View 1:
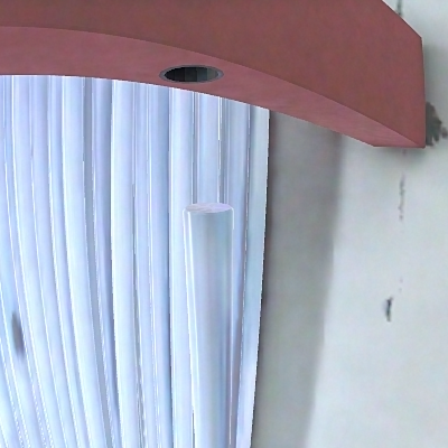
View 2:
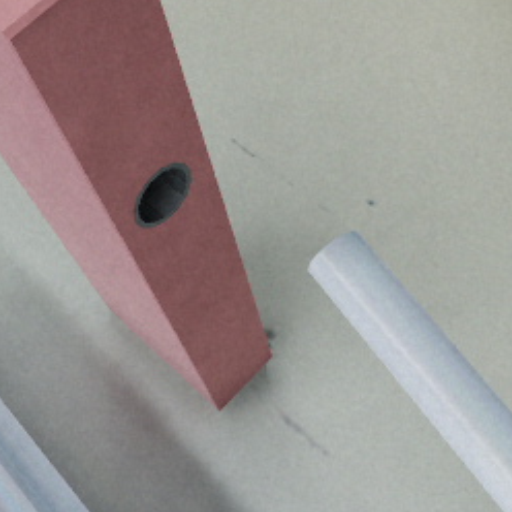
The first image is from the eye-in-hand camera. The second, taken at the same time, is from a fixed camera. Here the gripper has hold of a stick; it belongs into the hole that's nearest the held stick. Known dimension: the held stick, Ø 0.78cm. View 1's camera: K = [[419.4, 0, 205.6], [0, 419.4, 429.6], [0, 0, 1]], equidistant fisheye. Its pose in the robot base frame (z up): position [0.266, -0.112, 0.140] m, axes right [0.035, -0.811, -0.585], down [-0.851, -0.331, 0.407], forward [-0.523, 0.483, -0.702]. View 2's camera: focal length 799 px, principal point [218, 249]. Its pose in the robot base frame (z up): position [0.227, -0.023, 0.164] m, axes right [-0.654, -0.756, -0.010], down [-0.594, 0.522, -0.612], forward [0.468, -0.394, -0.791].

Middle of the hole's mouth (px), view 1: [191, 74]
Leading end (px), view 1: [208, 207]
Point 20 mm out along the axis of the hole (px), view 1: [193, 181]
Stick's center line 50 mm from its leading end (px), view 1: [212, 438]
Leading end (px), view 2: [331, 250]
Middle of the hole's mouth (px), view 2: [163, 195]
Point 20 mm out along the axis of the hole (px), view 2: [267, 278]
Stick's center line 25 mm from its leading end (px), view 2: [468, 414]
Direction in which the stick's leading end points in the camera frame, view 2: [-0.58, -0.75, 0.32]
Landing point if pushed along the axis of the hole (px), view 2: [194, 149]
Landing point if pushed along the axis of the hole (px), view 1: [205, 60]

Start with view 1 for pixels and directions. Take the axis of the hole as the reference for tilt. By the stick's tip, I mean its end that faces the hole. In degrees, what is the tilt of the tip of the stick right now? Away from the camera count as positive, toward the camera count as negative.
-14.6°

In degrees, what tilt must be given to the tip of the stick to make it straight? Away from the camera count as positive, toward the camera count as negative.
+14.6°

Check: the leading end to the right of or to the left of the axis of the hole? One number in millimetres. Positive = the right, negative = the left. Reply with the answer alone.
2.3

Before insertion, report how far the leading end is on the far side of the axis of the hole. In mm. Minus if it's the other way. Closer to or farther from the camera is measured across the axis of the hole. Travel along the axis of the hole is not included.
-7.4

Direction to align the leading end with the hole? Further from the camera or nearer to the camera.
Further

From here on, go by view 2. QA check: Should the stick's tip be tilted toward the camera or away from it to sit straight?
The tip should be tilted 6.3° away from the camera.
